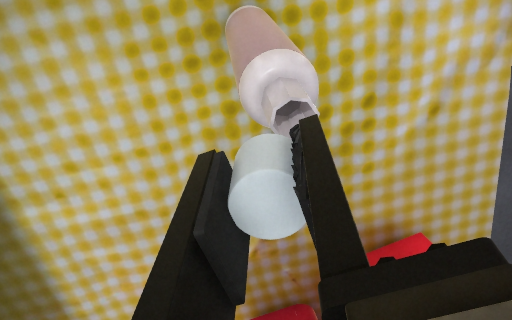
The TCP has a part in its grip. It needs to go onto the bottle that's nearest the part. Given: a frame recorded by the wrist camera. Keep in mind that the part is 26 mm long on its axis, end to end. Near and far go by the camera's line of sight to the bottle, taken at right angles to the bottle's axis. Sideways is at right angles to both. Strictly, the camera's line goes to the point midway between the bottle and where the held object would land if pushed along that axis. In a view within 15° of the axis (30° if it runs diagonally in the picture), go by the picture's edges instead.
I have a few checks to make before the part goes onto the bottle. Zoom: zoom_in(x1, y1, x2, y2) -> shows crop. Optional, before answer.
zoom_in(110, 30, 330, 250)
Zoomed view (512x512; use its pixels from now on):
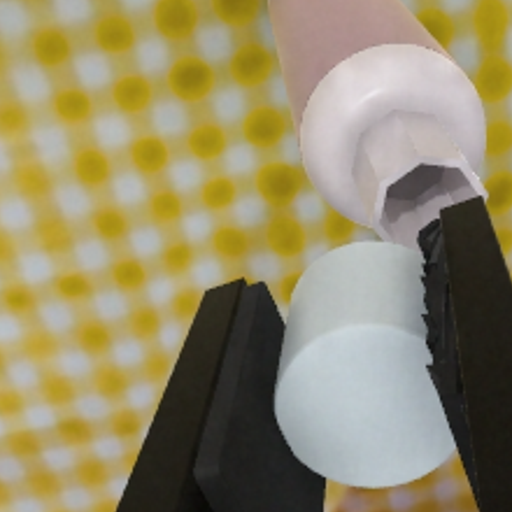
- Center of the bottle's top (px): (429, 209)
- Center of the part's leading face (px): (372, 316)
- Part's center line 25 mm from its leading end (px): (371, 408)
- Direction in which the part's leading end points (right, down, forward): [0.03, -0.47, 0.88]
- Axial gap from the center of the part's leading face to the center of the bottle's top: 22.2 mm
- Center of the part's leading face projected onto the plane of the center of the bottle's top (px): (351, 249)
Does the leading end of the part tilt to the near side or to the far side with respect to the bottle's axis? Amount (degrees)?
Far side, 6.8 degrees
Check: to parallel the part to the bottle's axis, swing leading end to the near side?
Yes
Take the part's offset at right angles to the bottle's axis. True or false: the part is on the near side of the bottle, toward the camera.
False
